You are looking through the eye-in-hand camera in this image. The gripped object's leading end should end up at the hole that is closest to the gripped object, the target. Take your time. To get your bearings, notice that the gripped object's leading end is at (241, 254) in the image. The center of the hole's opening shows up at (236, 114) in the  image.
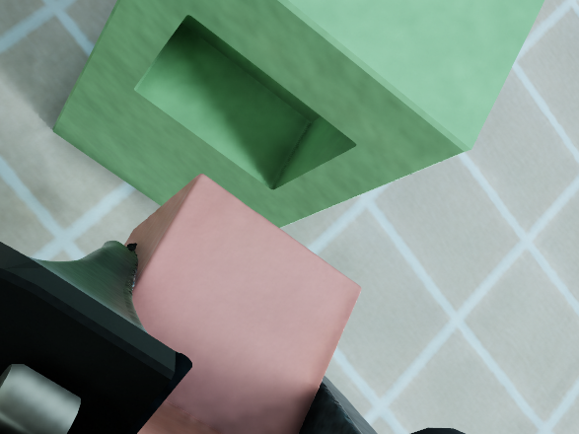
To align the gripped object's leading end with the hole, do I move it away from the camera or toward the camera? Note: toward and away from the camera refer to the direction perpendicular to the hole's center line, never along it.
toward
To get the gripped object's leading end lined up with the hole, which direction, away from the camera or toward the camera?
toward
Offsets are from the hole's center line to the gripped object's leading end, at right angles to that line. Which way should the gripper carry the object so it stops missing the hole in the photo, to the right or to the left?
It should carry it to the left.
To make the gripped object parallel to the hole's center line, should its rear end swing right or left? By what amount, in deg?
left, 1°
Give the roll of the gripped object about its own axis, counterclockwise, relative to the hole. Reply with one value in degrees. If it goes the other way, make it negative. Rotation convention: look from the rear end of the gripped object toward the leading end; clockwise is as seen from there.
-1
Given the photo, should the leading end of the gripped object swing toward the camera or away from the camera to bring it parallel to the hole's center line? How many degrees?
toward, 6°
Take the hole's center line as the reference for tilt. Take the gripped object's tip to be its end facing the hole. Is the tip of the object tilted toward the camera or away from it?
away
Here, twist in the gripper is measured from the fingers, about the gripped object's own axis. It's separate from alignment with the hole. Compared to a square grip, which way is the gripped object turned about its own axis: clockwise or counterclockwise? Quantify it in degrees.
counterclockwise, 1°
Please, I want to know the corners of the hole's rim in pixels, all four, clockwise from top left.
(188, 13), (358, 145), (272, 190), (133, 89)
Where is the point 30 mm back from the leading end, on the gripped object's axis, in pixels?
(164, 398)
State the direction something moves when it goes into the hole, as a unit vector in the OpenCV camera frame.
[0.47, -0.83, 0.29]
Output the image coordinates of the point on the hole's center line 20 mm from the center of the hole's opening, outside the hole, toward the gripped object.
(183, 201)
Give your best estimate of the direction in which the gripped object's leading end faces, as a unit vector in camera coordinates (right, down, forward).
[0.43, -0.82, 0.39]
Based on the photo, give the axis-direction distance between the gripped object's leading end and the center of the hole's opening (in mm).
22 mm
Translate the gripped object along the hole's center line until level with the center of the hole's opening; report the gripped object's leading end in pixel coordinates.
(295, 159)
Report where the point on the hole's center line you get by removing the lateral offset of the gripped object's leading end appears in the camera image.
(177, 210)
